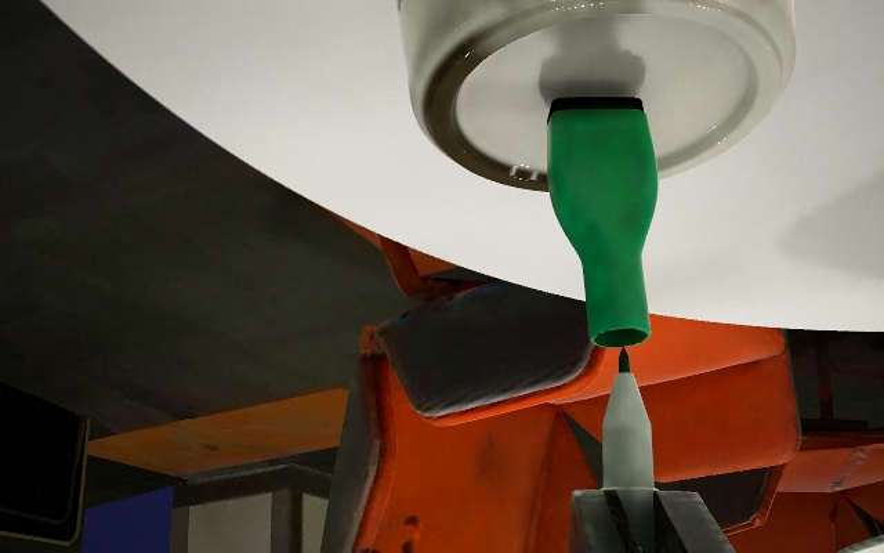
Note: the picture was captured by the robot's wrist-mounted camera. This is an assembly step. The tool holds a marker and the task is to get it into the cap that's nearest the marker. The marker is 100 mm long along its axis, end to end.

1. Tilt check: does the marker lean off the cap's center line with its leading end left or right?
Right
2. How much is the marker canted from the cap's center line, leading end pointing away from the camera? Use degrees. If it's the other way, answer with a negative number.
-9
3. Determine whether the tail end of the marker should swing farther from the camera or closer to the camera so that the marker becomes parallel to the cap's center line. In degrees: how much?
9° closer
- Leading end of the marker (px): (623, 345)
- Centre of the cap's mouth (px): (620, 338)
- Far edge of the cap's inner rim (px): (621, 346)
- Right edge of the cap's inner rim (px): (647, 335)
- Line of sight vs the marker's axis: 80°
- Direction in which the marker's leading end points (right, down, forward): [0.01, -0.97, 0.24]
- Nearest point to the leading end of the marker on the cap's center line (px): (621, 345)
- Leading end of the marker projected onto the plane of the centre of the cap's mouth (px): (622, 337)
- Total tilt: 10°
